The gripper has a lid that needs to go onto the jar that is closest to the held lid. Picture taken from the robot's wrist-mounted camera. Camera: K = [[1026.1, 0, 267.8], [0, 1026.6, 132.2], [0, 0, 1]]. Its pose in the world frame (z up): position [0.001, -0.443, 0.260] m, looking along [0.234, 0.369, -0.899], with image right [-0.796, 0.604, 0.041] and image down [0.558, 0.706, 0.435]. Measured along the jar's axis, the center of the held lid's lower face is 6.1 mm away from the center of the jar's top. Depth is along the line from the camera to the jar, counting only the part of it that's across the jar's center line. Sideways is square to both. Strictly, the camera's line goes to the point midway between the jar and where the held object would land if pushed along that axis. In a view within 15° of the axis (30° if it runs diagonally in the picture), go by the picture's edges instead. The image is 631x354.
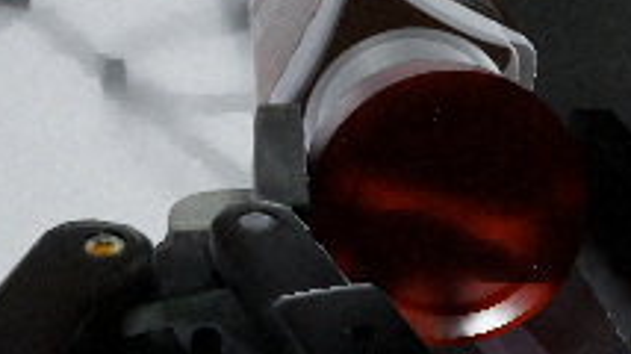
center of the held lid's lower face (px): [432, 191]
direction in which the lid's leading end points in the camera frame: [-0.04, -0.18, 0.98]
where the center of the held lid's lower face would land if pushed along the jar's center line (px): [425, 174]
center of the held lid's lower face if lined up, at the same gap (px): [428, 181]
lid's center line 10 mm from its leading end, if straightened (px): [444, 222]
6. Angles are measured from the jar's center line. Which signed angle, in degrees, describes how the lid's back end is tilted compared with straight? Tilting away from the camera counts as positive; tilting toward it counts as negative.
-14.4°
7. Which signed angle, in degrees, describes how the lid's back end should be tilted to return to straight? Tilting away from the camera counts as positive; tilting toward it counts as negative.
+14.4°
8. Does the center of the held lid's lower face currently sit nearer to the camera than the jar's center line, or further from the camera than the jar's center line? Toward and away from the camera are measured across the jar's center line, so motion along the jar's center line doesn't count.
further
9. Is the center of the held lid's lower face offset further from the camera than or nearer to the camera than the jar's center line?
further
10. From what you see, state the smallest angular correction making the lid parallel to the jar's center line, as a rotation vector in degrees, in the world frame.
[-12, 10, 0]
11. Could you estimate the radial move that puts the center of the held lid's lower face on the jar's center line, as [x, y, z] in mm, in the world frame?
[-0.6, -2.1, 0.0]
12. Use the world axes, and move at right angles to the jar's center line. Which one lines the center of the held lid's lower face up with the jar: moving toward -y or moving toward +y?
-y
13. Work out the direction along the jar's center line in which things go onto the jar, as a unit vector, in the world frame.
[0.00, 0.00, -1.00]
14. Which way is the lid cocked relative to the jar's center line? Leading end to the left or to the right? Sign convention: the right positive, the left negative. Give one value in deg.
-5.9
